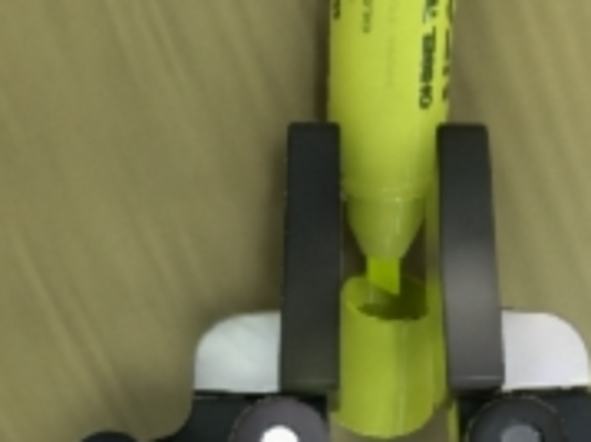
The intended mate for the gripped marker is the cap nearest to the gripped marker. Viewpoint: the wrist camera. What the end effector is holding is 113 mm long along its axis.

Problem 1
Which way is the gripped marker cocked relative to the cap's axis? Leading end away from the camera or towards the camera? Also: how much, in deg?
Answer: 0 deg
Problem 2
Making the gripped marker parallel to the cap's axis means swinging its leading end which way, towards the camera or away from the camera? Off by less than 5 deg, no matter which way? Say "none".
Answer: none
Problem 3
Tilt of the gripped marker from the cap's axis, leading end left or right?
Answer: right
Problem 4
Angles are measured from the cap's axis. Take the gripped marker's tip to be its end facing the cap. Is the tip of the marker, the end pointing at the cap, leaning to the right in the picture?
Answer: Yes
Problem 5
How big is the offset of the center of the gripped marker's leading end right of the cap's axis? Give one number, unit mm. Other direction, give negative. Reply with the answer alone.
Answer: 0.1
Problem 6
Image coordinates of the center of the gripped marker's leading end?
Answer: (389, 291)
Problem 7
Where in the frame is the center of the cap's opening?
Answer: (388, 295)
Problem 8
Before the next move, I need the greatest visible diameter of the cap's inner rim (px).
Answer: 83 px
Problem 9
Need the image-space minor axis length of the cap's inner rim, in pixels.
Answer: 46 px
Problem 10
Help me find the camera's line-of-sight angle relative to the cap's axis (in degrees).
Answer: 56 deg
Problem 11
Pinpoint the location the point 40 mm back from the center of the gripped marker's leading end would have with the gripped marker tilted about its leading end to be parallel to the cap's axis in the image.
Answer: (415, 49)
